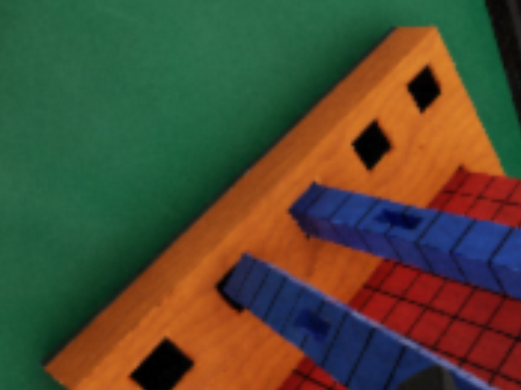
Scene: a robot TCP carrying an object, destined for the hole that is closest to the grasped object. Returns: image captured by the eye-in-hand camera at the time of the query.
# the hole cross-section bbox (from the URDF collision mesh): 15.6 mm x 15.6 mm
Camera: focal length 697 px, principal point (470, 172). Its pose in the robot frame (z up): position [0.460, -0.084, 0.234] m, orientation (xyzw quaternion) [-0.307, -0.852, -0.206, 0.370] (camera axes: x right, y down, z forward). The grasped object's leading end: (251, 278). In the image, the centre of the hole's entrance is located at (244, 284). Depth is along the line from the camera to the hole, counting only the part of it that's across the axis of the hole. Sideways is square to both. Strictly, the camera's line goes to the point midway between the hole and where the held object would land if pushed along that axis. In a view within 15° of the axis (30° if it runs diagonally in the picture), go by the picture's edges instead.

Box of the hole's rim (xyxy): [213, 250, 274, 317]
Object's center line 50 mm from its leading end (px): (306, 314)
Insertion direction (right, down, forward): [-0.76, -0.12, 0.64]
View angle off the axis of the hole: 35 degrees
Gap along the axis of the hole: 5 mm
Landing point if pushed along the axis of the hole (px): (244, 275)
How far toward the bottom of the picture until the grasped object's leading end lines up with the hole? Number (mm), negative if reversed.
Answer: +2
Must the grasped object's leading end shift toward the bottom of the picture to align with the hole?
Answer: Yes
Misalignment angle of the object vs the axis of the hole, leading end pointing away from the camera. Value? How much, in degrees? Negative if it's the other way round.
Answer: +15
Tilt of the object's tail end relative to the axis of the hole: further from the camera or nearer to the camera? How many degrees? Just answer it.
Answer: Nearer, 15 degrees
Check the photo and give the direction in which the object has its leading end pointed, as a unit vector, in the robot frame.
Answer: [-0.17, 0.22, -0.96]
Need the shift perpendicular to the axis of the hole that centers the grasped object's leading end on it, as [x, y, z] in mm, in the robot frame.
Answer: [1.6, 2.5, 0.0]
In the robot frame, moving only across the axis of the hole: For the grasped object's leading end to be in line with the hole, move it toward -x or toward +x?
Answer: +x
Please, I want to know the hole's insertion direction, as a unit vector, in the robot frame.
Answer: [0.00, 0.00, -1.00]
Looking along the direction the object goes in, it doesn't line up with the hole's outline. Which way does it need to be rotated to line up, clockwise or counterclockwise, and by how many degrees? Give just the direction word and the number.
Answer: clockwise 22
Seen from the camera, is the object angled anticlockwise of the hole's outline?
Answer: Yes
